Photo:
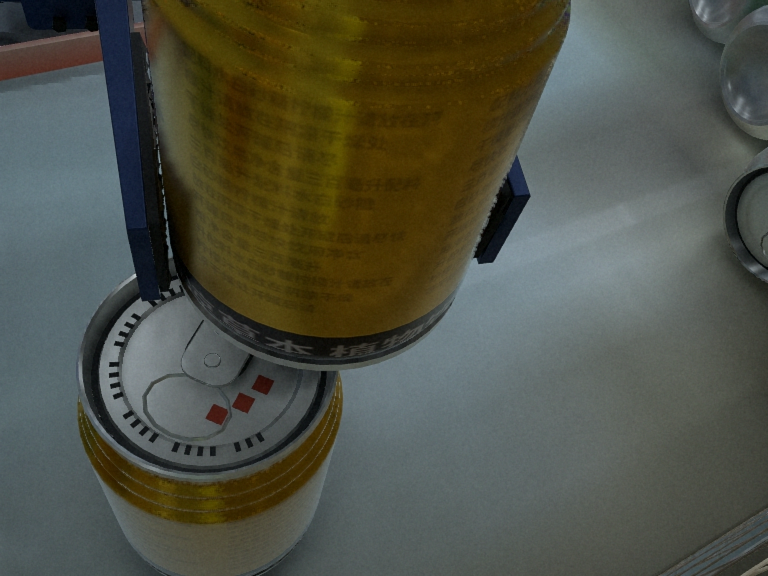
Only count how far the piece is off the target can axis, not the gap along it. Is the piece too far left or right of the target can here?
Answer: right
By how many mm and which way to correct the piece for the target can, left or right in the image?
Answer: 23 mm left
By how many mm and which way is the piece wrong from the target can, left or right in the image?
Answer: 23 mm right
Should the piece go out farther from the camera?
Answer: No
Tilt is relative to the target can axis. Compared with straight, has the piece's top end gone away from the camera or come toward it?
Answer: Away
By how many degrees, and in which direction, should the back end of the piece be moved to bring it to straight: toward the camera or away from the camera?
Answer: 2°, toward the camera
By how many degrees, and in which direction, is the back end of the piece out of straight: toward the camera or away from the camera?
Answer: 2°, away from the camera
